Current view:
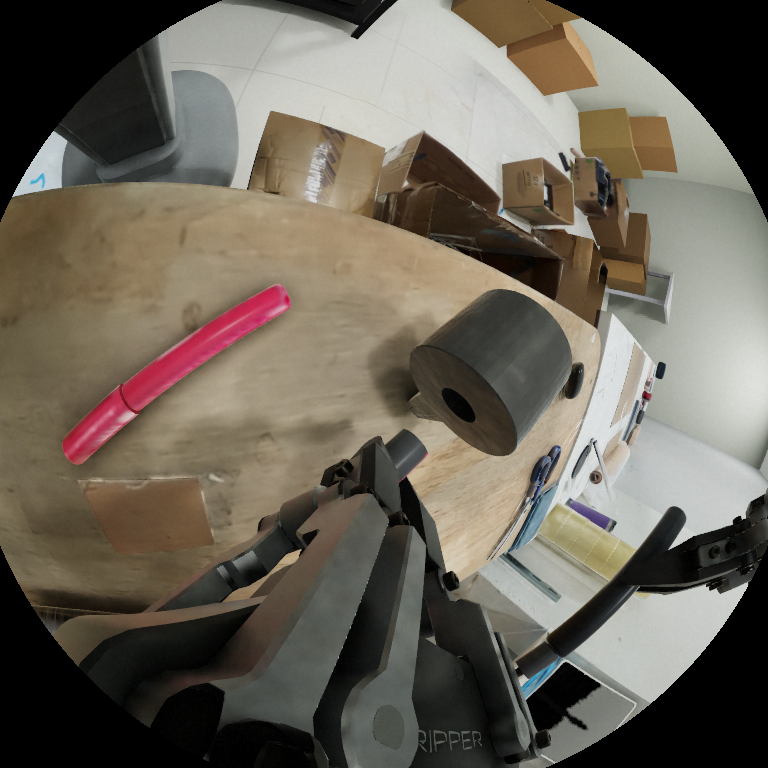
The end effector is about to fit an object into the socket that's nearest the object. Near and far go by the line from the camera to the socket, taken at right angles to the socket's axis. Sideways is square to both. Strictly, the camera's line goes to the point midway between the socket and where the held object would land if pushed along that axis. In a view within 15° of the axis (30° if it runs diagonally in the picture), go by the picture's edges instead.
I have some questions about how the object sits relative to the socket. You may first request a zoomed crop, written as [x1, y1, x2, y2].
[360, 370, 490, 500]
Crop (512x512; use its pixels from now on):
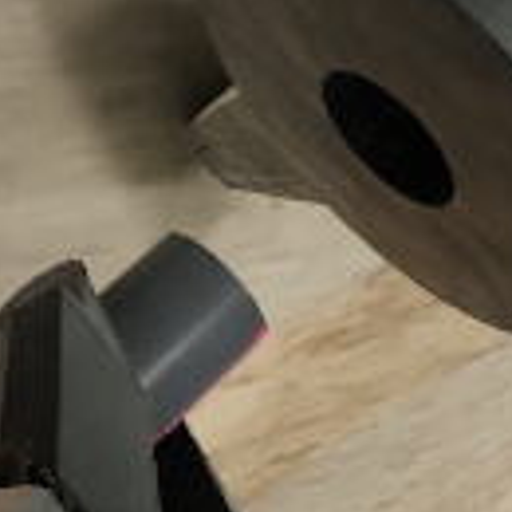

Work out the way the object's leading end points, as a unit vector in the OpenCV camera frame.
[0.73, -0.59, 0.36]

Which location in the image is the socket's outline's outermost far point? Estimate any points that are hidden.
[362, 162]

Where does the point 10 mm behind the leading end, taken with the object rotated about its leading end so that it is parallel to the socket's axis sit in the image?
[144, 350]

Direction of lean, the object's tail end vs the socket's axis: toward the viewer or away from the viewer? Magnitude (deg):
Toward, 6°

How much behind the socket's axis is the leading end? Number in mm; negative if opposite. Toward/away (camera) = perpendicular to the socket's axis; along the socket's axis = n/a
-3.5

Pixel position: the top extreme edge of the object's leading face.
[164, 234]

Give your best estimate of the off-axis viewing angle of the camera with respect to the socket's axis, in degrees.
67°

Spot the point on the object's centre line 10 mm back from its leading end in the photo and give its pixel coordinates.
[146, 350]

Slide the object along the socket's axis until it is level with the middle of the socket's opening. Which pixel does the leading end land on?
[387, 123]

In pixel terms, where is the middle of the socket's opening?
[386, 140]

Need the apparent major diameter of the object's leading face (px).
144 px

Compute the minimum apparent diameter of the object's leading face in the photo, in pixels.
44 px

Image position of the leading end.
[214, 287]
